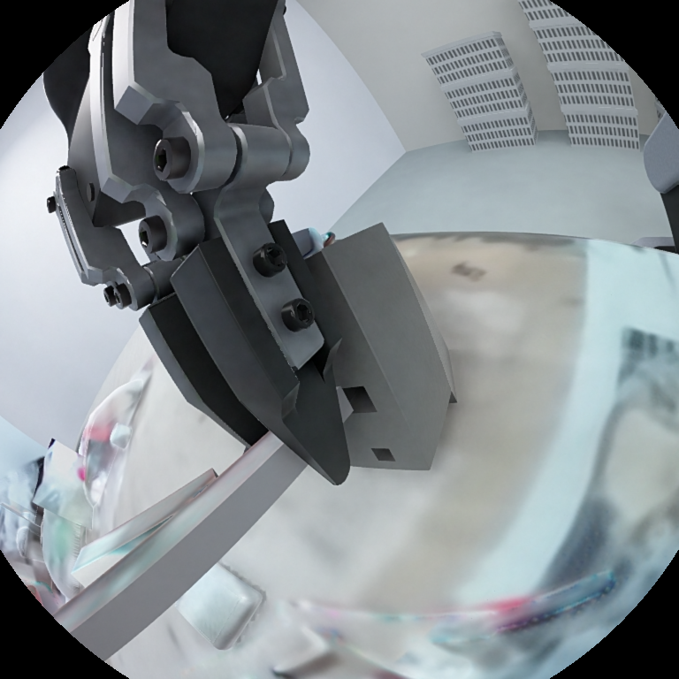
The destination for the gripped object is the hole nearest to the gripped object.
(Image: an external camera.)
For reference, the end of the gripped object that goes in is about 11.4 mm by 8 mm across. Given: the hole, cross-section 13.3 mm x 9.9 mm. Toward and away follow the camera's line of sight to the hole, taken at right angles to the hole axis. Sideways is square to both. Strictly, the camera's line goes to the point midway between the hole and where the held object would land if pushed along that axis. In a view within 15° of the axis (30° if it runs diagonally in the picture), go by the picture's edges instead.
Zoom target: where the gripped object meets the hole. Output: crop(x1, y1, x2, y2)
crop(240, 290, 480, 530)
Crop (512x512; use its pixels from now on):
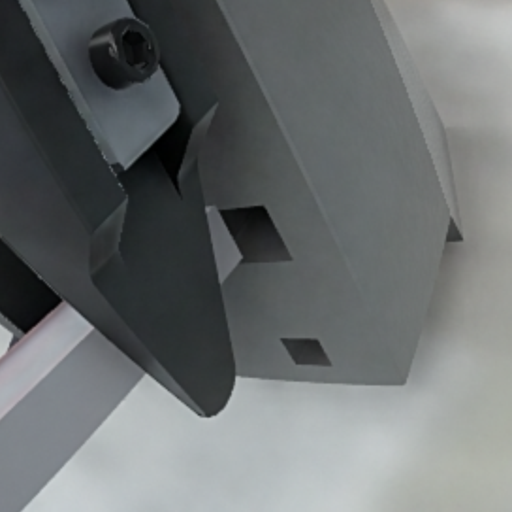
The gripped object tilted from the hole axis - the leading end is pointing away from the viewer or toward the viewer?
Away
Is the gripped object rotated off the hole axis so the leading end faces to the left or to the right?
Right
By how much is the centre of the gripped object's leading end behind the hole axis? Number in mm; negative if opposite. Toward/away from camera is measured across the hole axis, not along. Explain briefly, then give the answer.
Leading end at (197, 236), hole at (239, 237)
Gap along the axis ≈ 4.8 mm
Pushed straight in, it lands at (213, 214)
Its miss has a component of 5.1 px toward the viewer
Scale that way ≈ 4.57 px/mm
Offset = 5.1 / 4.57 = 1.1 mm
Answer: -1.1
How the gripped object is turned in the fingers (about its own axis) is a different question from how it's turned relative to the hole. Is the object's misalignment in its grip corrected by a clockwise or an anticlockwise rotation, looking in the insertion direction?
Clockwise
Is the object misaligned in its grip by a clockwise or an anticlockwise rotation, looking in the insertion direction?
Anticlockwise
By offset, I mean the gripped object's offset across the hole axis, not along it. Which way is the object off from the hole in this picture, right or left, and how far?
Left, 4.7 mm
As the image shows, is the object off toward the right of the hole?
No
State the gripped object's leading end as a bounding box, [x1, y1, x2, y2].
[154, 204, 243, 265]
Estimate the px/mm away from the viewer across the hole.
4.5
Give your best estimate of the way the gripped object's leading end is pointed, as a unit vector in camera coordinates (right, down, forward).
[0.48, -0.39, 0.79]
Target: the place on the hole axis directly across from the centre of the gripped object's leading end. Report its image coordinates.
(224, 260)
